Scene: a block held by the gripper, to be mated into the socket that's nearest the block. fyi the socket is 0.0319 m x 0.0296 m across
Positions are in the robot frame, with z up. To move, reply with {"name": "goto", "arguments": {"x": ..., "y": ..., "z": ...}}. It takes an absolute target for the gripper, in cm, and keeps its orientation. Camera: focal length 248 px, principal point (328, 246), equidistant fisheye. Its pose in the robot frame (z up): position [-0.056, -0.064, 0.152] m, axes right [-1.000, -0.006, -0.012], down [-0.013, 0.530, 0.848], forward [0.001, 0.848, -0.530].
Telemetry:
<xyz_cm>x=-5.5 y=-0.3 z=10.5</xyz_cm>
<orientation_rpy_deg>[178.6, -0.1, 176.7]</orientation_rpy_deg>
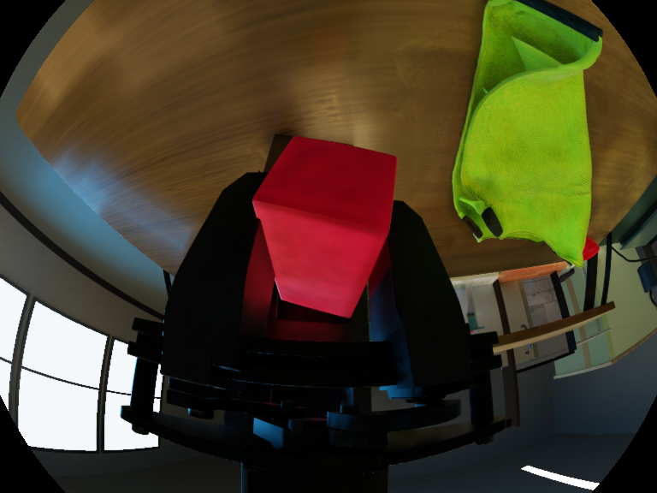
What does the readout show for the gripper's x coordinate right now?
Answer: -5.5 cm
